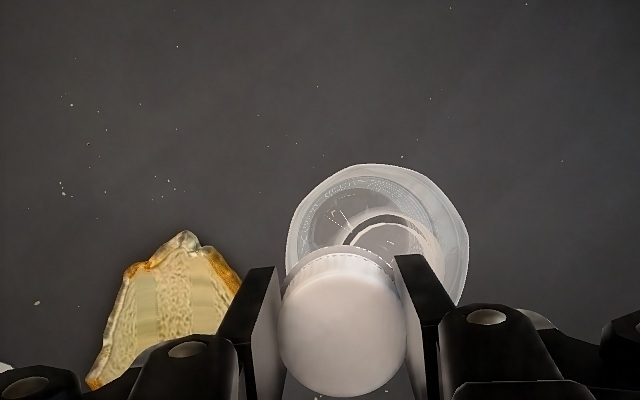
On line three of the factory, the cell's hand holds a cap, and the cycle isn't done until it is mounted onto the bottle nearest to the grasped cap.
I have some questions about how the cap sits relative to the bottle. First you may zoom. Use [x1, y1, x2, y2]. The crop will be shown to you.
[210, 110, 500, 400]
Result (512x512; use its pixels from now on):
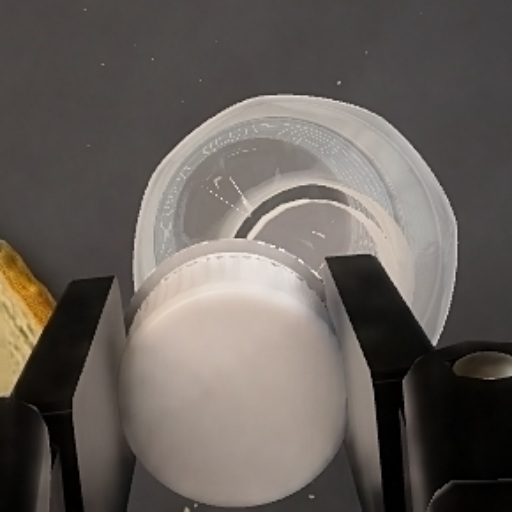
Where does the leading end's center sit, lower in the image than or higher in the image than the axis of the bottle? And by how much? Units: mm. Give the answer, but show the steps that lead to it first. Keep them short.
Leading end at (232, 346), bottle at (319, 278)
Gap along the axis ≈ 19.6 mm
Pushed straight on, it lands at (230, 324)
Its miss has a component of 46.1 px down in the image
Scale that way ≈ 7.1 px/mm
Offset = 46.1 / 7.1 = 6.5 mm
Answer: Lower, 6.5 mm
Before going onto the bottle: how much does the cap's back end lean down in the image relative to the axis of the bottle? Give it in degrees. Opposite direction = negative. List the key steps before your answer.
Leading end at (232, 346)
10 mm back along its center line: (233, 377)
If it were straight, that would be at (234, 361)
The difference has a component of 16.5 px down in the image
At about 9.0 px/mm, that's 16.5 / 9.0 = 1.8 mm
Its back end leans asin(1.8 / 10) = 10° that way, so its leading end points up in the image
Answer: +10
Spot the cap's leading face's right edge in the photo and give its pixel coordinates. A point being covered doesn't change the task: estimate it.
(345, 347)
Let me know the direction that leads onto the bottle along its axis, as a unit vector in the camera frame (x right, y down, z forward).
[0.02, 0.03, 1.00]
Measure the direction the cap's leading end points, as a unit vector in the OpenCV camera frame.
[0.03, -0.16, 0.99]
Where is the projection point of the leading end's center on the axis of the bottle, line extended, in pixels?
(335, 293)
